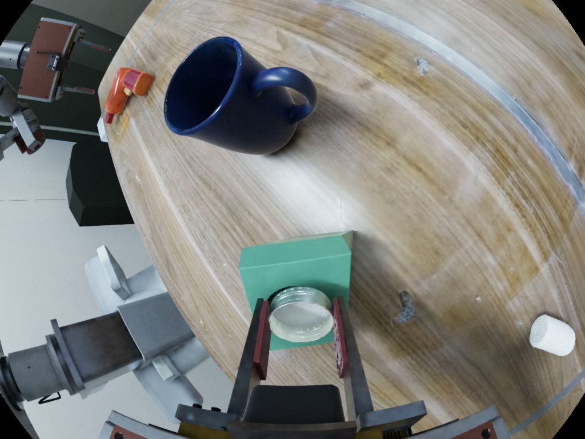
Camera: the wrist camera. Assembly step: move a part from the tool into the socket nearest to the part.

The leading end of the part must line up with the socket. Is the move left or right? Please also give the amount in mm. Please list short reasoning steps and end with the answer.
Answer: Leading end at [300, 307], socket at [294, 307]
Gap along the axis ≈ 9.1 mm
Pushed straight in, it lands at [299, 298]
Its miss has a component of 5.8 px right
Scale that way ≈ 1.5 px/mm
Offset = 5.8 / 1.5 = 3.9 mm
=> left, 3.9 mm
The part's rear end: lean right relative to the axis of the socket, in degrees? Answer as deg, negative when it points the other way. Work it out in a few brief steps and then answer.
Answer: Leading end at [300, 307]
10 mm back along its center line: [300, 319]
If it were straight, that would be at [302, 319]
The difference has a component of 2.0 px left
At about 1.68 px/mm, that's 2.0 / 1.68 = 1.2 mm
Its rear end leans asin(1.2 / 10) = 7° that way, so its leading end points right
=> -7
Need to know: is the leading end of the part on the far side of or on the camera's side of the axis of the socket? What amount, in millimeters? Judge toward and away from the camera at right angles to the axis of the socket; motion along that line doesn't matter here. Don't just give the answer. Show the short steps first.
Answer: Leading end at [300, 307], socket at [294, 307]
Gap along the axis ≈ 9.1 mm
Pushed straight in, it lands at [299, 298]
Its miss has a component of 9.0 px towards the camera
Scale that way ≈ 1.03 px/mm
Offset = 9.0 / 1.03 = 8.7 mm
=> camera's side, 8.7 mm
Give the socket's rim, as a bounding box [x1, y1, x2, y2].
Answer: [264, 285, 324, 326]
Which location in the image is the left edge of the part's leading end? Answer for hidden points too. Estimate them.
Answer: [271, 309]
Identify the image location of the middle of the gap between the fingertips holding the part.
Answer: [300, 311]
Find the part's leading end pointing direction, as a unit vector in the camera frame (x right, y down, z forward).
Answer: [0.02, -0.43, 0.90]
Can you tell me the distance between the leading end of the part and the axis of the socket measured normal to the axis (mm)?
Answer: 9.5 mm
